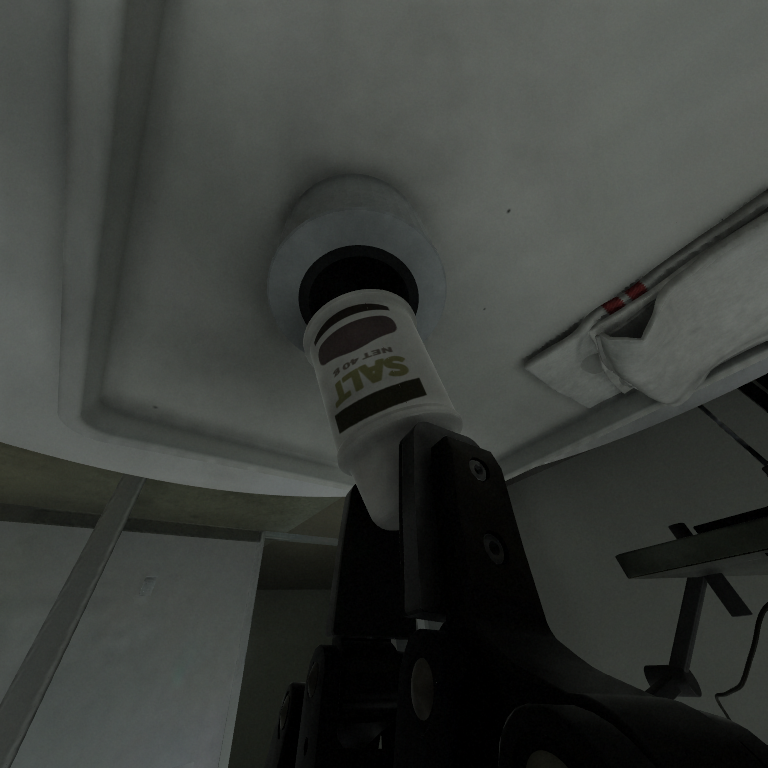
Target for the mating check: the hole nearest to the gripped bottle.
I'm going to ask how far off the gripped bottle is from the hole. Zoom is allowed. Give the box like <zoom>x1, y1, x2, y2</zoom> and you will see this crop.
<zoom>210, 210, 520, 520</zoom>
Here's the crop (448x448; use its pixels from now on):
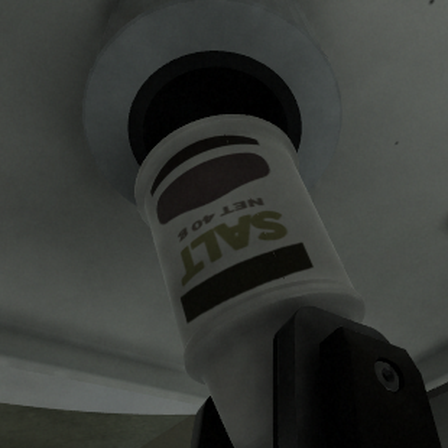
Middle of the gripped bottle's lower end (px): (219, 184)
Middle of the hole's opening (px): (216, 139)
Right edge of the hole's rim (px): (288, 135)
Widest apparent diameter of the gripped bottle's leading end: 166 px
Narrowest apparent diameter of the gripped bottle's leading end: 119 px
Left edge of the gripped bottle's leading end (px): (136, 202)
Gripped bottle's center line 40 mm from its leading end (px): (264, 306)
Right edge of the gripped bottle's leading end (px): (295, 168)
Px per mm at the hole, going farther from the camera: 2.7
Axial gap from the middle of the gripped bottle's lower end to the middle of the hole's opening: 28.3 mm
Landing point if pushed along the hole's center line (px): (215, 130)
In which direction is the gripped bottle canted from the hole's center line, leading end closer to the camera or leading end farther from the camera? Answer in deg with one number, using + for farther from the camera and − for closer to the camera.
-6
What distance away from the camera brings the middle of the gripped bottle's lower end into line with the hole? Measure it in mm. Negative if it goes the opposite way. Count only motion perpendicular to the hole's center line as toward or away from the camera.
3.4
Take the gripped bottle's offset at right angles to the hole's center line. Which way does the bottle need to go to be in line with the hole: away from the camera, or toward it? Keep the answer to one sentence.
It needs to go away from the camera.
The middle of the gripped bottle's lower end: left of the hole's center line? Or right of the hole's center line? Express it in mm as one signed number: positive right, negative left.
-0.4
